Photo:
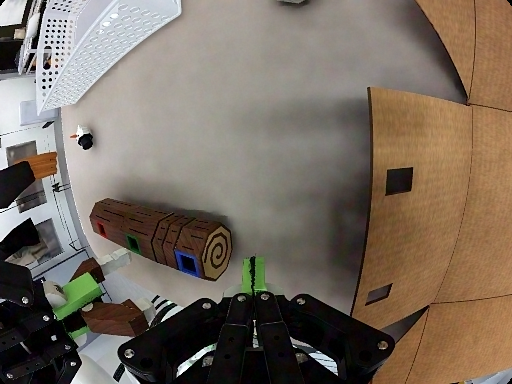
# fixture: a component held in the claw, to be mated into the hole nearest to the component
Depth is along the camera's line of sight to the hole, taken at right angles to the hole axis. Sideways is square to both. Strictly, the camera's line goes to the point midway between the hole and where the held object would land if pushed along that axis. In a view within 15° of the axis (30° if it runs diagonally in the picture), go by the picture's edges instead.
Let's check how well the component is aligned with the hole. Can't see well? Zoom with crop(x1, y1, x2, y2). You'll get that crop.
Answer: crop(60, 200, 160, 300)
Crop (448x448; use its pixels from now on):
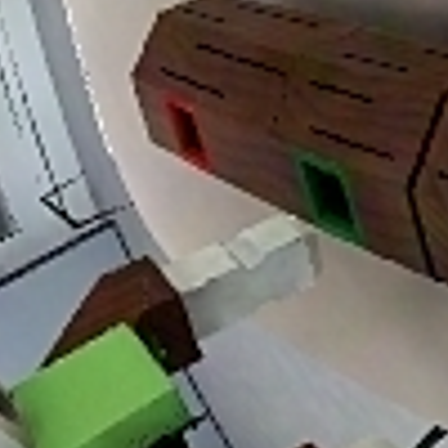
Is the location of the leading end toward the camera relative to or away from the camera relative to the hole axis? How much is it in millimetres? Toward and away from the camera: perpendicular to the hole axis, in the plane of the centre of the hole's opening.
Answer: Hard to tell from this view: somewhere between 9.0 mm toward and 1.0 mm away. A closer look or another angle would help.
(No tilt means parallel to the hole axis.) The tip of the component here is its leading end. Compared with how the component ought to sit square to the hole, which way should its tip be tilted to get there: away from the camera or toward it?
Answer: Away from the camera
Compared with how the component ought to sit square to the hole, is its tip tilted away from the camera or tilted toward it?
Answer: Toward it
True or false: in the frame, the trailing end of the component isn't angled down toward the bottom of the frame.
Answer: True
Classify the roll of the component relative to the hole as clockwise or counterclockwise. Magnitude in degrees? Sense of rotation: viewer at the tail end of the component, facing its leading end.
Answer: Can't tell exactly from this view: somewhere between 16 degrees clockwise and 20 degrees counterclockwise. A closer look or another angle would help.
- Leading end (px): (310, 242)
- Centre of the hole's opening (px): (328, 198)
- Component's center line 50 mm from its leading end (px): (108, 337)
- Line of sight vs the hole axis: 64 degrees
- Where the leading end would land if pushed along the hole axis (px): (346, 220)
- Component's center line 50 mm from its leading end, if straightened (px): (124, 359)
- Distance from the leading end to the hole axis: 6.4 mm
